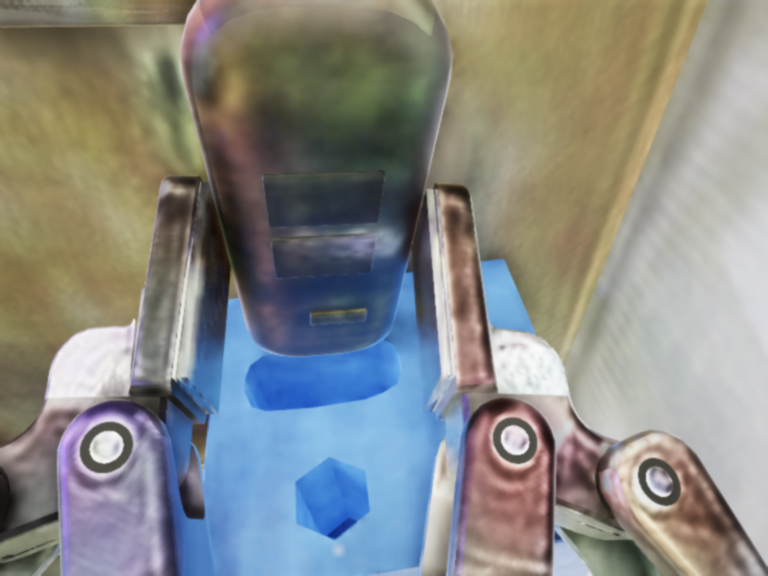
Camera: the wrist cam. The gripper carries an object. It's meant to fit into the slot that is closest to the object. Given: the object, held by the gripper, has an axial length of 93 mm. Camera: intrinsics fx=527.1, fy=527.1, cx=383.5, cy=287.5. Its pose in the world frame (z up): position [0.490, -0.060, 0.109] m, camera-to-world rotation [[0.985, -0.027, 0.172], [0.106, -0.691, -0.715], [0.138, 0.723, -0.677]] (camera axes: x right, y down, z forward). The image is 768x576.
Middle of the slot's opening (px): (323, 375)
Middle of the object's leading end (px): (322, 340)
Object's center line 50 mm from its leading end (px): (320, 216)
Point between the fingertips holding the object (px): (322, 206)
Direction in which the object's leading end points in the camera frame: [-0.09, 0.54, 0.84]
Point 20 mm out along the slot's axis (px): (309, 326)
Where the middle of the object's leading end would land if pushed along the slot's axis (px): (323, 347)
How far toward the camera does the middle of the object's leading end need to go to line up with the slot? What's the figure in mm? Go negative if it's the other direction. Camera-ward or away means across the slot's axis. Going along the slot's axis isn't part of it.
9
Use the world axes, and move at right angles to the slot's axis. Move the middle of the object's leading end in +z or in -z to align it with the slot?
+z
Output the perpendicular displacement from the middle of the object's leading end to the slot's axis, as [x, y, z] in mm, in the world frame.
[-0.7, -0.1, 8.7]
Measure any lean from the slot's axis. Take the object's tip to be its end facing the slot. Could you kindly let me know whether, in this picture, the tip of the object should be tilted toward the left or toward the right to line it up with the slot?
The tip should be tilted toward the right.
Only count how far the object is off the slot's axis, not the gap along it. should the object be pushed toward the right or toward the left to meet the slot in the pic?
toward the left
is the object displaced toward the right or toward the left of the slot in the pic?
toward the right
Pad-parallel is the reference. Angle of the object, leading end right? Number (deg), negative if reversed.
0
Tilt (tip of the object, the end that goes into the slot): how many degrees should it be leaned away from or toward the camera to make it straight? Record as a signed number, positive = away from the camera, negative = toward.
-12°
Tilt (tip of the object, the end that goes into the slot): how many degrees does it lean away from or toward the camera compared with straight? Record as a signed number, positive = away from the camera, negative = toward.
12°
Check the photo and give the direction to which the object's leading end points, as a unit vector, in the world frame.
[0.04, -0.98, -0.19]
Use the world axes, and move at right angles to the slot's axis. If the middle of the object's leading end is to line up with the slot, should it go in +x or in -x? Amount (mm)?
-x, 1 mm
